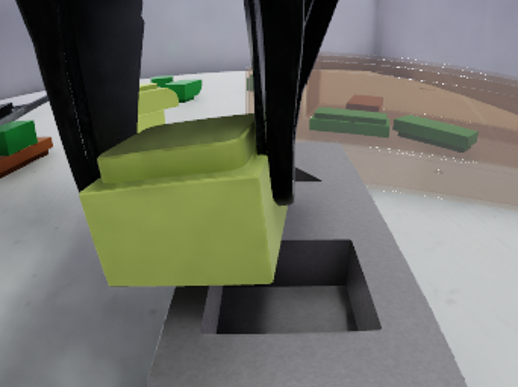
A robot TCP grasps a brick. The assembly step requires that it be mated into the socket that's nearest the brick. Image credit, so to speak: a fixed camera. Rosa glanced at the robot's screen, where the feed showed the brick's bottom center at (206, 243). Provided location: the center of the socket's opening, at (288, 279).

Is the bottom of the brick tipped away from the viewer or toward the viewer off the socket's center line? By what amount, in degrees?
toward, 3°
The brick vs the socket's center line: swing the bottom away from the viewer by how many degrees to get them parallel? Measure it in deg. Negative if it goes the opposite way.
3
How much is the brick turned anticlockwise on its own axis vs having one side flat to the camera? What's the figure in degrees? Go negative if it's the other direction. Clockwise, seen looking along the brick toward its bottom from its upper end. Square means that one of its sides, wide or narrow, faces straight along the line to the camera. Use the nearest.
-21
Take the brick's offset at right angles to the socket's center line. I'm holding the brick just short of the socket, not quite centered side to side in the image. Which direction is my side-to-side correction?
Rightward.
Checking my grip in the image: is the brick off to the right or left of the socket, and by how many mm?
Left, 16.8 mm
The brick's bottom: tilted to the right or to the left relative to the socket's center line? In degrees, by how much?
right, 6°
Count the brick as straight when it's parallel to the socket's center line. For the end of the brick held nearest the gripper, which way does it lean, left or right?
left
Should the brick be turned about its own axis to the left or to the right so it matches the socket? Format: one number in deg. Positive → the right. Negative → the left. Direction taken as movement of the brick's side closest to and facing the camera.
7
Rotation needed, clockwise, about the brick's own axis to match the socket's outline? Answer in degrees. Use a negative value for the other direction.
-7
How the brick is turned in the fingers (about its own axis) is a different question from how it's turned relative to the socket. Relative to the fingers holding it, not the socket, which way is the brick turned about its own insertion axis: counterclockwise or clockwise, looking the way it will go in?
Clockwise
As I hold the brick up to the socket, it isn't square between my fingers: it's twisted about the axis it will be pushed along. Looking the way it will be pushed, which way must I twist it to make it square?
Counterclockwise
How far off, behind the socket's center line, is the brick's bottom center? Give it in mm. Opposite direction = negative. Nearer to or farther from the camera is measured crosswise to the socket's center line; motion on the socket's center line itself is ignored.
4.5
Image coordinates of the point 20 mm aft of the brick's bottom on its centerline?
(188, 151)
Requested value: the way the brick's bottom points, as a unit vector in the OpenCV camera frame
[0.09, 0.88, 0.46]
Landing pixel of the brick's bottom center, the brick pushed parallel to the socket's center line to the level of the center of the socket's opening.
(209, 271)
